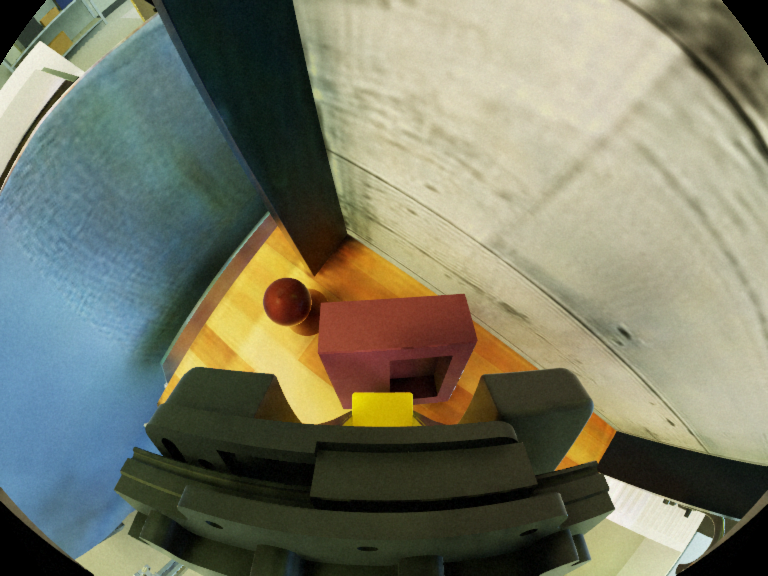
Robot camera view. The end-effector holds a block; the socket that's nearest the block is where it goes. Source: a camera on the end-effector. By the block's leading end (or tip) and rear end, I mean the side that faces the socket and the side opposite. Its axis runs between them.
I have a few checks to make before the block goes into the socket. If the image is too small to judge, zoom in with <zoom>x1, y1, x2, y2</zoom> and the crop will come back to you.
<zoom>300, 290, 550, 540</zoom>
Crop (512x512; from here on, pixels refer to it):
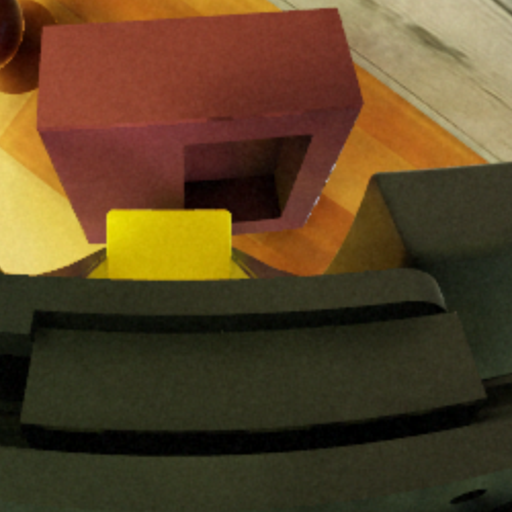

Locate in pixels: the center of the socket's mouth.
(240, 187)

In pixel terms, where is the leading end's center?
(170, 222)

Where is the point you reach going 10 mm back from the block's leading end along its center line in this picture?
(170, 257)

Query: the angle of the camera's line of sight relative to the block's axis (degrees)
84

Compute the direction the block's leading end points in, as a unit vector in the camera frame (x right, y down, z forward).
[0.00, -0.90, 0.45]

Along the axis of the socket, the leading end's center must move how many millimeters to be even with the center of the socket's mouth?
11 mm

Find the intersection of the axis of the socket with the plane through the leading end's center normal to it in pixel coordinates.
(244, 221)

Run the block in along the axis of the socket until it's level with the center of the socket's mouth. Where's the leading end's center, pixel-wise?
(167, 187)

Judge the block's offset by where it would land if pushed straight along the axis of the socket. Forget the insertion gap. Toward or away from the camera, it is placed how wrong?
Too much toward the camera

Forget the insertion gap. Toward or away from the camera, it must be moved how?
Away from the camera

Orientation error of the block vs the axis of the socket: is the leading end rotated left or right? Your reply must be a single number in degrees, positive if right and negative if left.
5

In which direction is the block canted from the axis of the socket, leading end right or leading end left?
right

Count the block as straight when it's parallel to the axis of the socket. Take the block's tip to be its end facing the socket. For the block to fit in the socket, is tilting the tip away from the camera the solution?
Yes

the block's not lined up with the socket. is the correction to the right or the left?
to the right

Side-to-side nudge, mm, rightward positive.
21 mm

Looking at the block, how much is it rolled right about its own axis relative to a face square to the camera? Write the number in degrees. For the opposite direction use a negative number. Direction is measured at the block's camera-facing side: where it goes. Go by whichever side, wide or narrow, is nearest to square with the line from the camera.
-1
